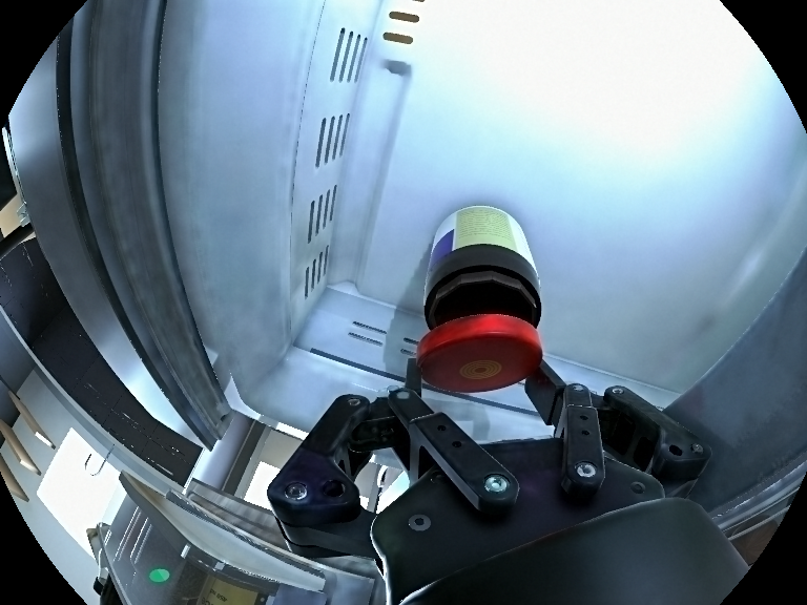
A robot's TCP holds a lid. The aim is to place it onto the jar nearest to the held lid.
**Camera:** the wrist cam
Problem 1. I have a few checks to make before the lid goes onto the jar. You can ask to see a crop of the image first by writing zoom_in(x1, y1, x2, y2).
zoom_in(390, 240, 570, 420)
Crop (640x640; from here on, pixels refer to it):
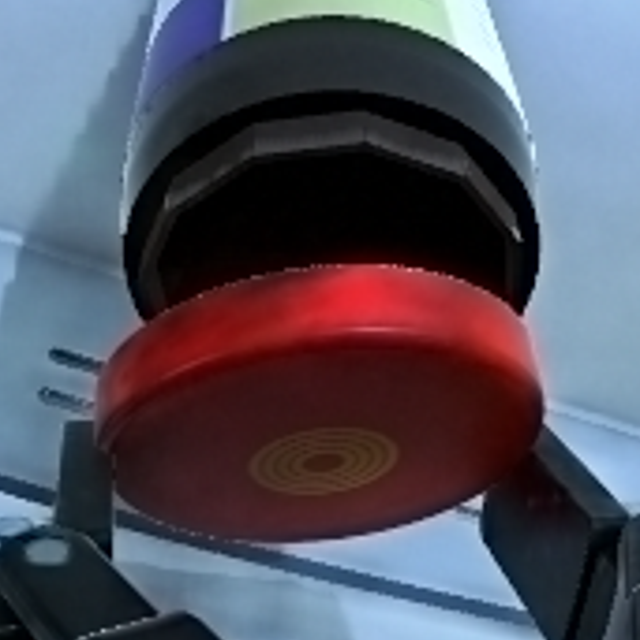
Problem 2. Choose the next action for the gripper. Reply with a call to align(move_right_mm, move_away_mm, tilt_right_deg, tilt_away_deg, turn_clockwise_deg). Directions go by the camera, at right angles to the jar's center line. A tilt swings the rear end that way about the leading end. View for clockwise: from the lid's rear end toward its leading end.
align(2.4, -8.4, -6, -13, 0)
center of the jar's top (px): [333, 305]
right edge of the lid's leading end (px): [531, 371]
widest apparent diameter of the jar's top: 384 px
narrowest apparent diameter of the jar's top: 283 px
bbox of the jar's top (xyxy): [140, 144, 524, 430]
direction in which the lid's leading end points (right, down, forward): [0.04, -0.78, 0.63]
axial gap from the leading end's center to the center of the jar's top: 10 mm
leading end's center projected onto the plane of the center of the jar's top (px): [317, 345]
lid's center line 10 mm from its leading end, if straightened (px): [315, 448]
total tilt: 14 degrees
